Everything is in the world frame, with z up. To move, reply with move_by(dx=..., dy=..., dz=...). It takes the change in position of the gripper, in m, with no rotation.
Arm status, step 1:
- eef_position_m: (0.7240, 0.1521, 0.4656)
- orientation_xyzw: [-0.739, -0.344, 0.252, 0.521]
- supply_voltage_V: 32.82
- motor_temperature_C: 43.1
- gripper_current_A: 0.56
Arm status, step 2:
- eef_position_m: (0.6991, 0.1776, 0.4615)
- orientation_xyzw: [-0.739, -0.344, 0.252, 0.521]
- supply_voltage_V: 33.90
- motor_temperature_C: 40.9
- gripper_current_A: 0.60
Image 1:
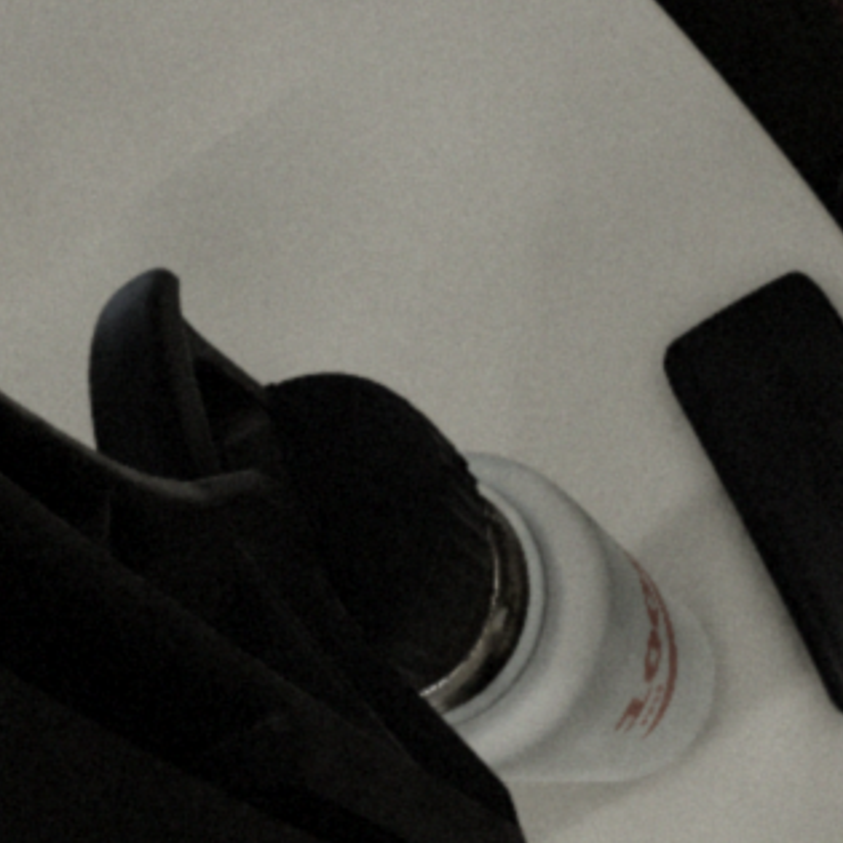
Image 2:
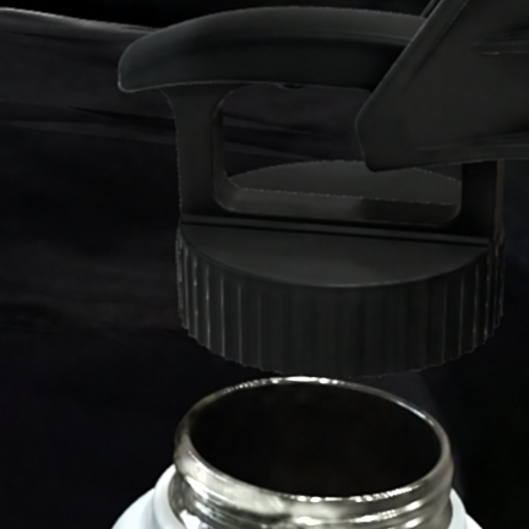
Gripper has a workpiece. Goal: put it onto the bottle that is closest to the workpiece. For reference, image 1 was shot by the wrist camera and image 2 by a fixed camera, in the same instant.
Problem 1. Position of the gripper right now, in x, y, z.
(0.6991, 0.1776, 0.4615)
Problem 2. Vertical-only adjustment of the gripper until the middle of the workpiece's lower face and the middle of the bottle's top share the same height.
move_by(dx=0.0000, dy=0.0000, dz=-0.0286)
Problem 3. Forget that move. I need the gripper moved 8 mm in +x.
move_by(dx=0.0080, dy=0.0000, dz=0.0000)
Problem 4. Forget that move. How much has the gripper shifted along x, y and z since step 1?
(-0.0249, 0.0255, -0.0041)
